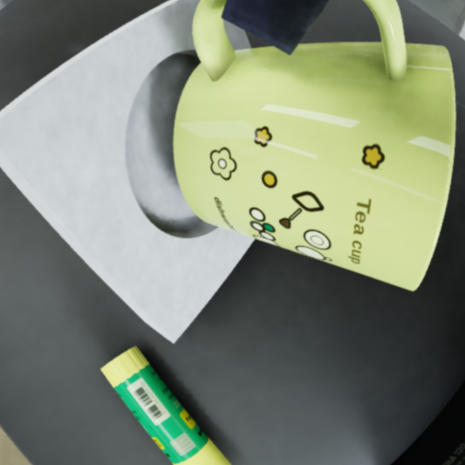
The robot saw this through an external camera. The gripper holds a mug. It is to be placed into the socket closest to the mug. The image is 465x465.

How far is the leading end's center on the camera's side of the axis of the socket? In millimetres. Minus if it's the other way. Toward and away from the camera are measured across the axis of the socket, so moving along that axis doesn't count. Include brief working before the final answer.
Leading end at (231, 139), socket at (205, 145)
Gap along the axis ≈ 3.7 mm
Pushed straight in, it lands at (225, 139)
Its miss has a component of 20.1 px away from the camera
Scale that way ≈ 1.36 px/mm
Offset = 20.1 / 1.36 = 14.8 mm
Final answer: -14.8
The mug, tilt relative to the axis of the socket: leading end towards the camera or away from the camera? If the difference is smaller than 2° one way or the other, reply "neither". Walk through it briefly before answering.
If it were straight, the mug would be seen about 53° from end-on
It's seen about 57° from end-on
Its rear end leans 57 - 53 = 4° away from the camera, so its leading end points towards the camera
Final answer: towards
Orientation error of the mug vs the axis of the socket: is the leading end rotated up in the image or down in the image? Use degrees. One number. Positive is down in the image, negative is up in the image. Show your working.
Leading end at (231, 139)
50 mm back along its center line: (332, 152)
If it were straight, that would be at (330, 151)
The difference has a component of 0.4 px down in the image
At about 2.54 px/mm, that's 0.4 / 2.54 = 0.2 mm
Its rear end leans asin(0.2 / 50) = 0° that way
Final answer: 0
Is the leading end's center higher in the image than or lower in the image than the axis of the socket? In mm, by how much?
higher, 4.0 mm
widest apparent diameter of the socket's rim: 188 px
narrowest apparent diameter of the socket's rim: 131 px
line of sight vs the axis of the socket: 48°
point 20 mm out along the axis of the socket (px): (240, 149)
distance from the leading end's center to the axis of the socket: 15.3 mm
